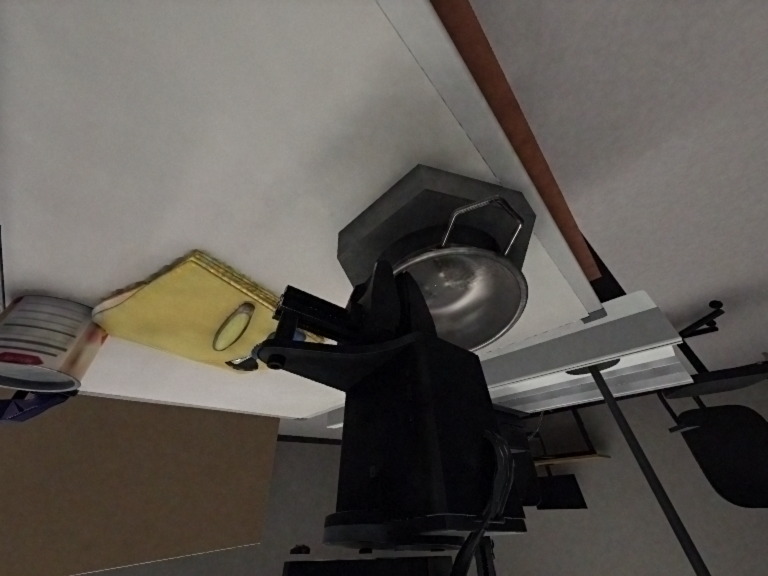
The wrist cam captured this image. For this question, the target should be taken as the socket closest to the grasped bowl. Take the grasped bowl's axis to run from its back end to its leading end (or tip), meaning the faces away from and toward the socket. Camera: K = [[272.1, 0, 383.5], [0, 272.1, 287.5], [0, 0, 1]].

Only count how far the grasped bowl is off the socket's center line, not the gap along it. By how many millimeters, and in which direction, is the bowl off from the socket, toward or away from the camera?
5.0 mm away from the camera
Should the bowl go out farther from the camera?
No
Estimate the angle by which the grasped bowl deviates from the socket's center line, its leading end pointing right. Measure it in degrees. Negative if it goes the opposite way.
-3
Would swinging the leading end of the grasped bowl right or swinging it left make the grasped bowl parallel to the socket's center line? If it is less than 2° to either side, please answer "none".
Right
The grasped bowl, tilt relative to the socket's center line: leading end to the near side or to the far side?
Far side
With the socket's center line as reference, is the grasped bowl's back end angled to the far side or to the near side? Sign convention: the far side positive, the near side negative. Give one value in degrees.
-10
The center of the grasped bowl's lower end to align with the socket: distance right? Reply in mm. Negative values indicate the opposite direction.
1.6
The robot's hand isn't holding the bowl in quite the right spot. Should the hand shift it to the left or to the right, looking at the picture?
It should shift it to the right.
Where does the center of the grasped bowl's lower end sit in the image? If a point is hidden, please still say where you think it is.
[435, 284]
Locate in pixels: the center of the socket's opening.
[435, 274]
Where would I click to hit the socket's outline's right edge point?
[502, 259]
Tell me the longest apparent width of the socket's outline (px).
131
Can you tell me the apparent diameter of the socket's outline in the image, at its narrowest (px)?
81
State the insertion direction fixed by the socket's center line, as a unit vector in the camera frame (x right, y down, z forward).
[-0.06, -0.80, 0.60]
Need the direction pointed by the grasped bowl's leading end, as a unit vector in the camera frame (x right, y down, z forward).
[-0.05, -0.67, 0.74]
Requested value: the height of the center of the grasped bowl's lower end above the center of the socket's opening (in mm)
4.7
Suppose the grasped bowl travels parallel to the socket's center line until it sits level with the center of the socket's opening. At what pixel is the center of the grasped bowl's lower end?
[434, 278]
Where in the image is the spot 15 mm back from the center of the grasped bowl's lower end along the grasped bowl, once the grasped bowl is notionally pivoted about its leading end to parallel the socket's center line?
[439, 302]
